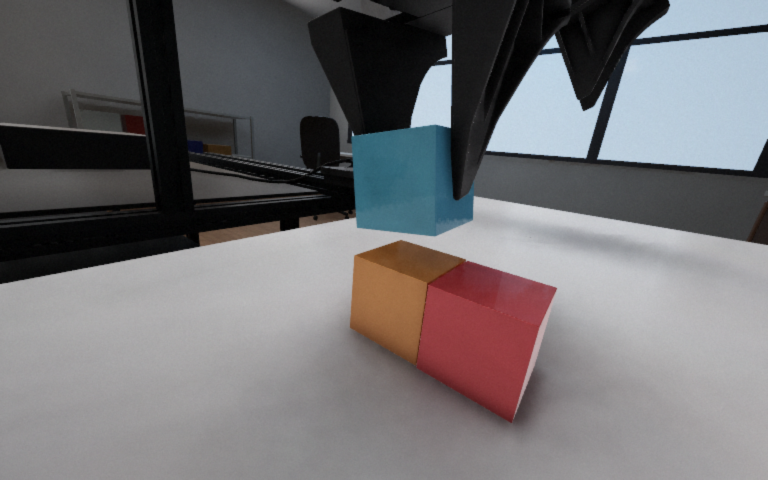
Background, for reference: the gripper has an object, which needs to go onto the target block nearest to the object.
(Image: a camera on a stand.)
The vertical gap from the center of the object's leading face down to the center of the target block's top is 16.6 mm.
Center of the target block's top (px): [411, 257]
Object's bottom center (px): [416, 224]
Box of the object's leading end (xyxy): [356, 215, 473, 236]
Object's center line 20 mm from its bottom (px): [415, 180]
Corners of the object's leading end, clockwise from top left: [356, 228], [403, 215], [473, 220], [435, 236]
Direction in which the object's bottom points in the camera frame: [0.04, 0.97, 0.23]
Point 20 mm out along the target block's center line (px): [416, 217]
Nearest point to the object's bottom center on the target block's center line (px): [416, 224]
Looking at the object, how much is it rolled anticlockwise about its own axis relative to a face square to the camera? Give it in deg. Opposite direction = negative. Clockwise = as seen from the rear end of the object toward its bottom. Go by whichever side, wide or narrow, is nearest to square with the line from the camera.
-30
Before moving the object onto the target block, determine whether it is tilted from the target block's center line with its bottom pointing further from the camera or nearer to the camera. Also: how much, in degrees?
Nearer, 3°
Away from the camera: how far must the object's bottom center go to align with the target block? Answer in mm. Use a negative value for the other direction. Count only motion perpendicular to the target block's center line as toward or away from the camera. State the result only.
-0.1
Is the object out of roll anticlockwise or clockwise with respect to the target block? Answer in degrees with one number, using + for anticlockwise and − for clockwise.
1
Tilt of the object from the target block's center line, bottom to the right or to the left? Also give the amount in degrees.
Right, 8°
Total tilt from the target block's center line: 8°
